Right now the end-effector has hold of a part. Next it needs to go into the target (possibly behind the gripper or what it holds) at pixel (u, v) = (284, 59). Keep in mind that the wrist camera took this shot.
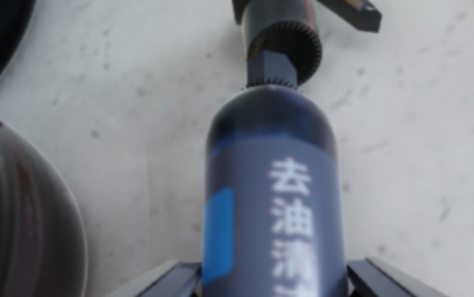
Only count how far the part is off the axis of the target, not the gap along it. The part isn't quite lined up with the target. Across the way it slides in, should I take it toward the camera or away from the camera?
toward

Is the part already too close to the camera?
No

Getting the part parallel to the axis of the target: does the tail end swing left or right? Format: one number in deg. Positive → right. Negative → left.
6.1

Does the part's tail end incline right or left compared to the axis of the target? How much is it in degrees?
Left, 6.1 degrees

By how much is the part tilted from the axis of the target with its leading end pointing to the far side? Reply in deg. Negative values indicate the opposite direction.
2.8

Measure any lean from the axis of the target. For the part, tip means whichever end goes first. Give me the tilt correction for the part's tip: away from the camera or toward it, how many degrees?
Toward the camera, 2.8°
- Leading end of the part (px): (270, 75)
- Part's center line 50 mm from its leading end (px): (272, 189)
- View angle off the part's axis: 43.2 degrees
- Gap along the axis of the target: 3 mm
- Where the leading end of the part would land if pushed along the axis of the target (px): (269, 68)
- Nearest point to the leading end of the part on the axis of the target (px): (285, 66)
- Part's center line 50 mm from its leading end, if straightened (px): (287, 191)
